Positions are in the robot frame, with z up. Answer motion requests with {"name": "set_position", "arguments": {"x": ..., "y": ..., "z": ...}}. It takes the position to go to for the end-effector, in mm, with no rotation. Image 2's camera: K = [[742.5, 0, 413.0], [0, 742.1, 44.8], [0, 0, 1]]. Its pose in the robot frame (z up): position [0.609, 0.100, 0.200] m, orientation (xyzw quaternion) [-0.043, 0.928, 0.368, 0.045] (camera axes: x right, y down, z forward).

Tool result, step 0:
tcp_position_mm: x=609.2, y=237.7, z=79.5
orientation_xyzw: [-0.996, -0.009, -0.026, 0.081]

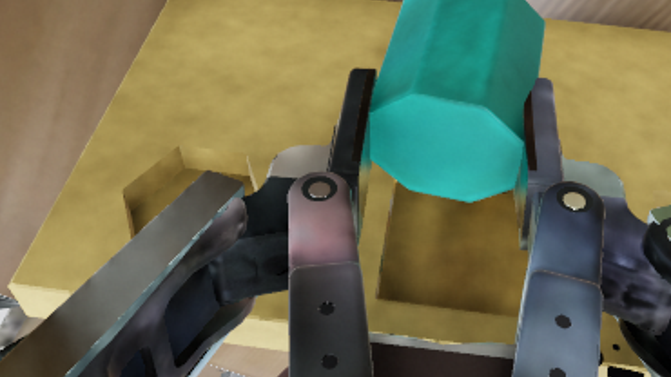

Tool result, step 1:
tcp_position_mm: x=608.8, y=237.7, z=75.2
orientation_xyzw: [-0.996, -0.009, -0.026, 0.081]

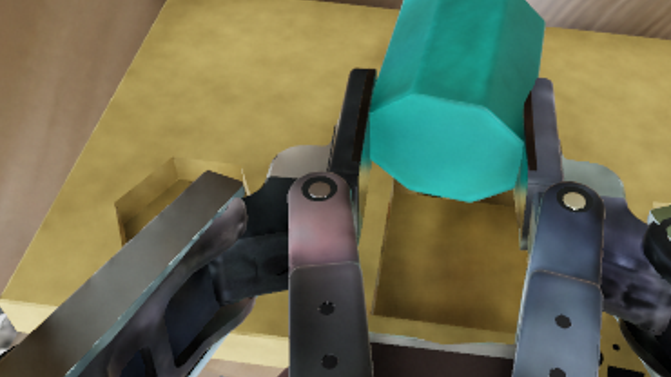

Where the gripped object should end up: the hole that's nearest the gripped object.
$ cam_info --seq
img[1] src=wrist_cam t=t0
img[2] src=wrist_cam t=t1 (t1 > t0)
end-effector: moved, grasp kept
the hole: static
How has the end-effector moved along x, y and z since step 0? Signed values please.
x=-0.4, y=0.0, z=-4.3
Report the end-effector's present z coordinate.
75.2 mm
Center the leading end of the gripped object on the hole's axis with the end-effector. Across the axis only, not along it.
{"name": "set_position", "arguments": {"x": 604.3, "y": 237.7, "z": 96.5}}
